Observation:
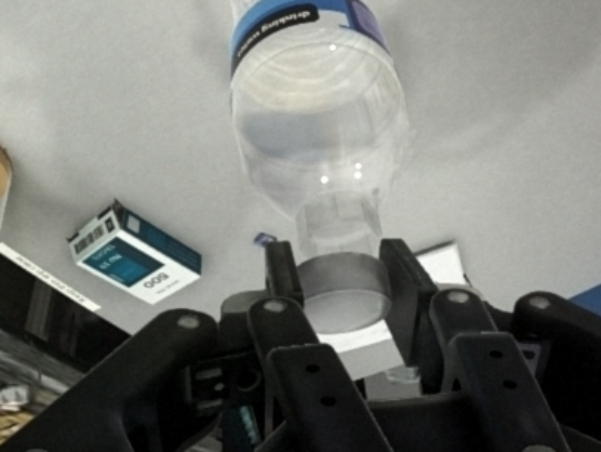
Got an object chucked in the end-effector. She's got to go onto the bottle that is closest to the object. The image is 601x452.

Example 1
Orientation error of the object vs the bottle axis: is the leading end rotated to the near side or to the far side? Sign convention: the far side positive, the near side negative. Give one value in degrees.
-6
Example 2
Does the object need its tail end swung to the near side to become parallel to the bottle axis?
Yes
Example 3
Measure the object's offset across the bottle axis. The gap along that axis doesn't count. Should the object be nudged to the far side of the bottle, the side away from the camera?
No
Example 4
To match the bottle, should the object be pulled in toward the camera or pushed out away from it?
Pulled in
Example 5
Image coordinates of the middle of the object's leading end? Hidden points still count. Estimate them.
(336, 277)
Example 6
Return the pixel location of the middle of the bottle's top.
(341, 243)
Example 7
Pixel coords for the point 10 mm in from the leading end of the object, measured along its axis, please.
(340, 308)
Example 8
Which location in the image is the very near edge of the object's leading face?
(332, 251)
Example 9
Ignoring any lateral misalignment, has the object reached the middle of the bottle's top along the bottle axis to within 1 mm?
No
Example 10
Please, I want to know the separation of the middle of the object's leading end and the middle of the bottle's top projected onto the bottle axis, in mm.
7 mm
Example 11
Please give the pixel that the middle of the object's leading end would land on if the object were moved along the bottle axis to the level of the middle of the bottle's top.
(333, 257)
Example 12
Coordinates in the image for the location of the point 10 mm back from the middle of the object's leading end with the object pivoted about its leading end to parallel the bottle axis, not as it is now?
(340, 306)
